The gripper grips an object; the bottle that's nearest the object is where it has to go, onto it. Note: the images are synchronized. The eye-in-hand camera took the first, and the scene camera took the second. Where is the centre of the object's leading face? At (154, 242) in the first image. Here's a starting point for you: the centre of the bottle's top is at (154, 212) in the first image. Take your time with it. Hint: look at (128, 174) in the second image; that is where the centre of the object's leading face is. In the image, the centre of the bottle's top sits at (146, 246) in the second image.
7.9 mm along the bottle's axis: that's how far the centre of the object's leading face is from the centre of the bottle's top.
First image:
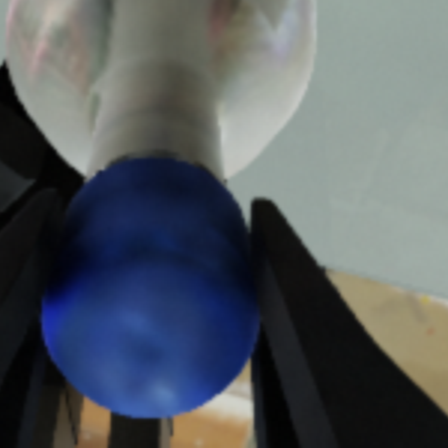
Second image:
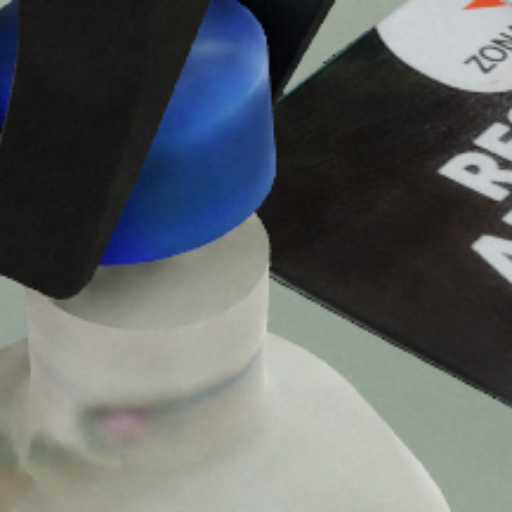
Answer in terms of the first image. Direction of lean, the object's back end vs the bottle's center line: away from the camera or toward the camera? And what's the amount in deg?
Toward, 6°
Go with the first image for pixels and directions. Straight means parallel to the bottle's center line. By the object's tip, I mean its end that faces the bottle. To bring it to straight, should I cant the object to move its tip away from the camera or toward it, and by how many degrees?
Tip toward the camera, 6°
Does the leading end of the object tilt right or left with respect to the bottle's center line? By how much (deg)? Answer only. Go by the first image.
Right, 1°
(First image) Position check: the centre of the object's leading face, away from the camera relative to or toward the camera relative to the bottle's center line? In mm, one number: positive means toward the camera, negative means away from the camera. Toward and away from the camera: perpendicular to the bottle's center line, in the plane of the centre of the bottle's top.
2
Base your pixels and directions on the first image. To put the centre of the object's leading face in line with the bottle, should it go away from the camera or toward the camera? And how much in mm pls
Away, 2 mm
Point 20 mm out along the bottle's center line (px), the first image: (149, 333)
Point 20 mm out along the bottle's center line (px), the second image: (143, 77)
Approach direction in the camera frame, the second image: [-0.03, 0.78, 0.62]
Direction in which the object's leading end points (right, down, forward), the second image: [0.06, 0.80, 0.59]
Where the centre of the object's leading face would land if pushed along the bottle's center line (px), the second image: (130, 237)
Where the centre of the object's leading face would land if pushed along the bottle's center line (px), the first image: (156, 201)
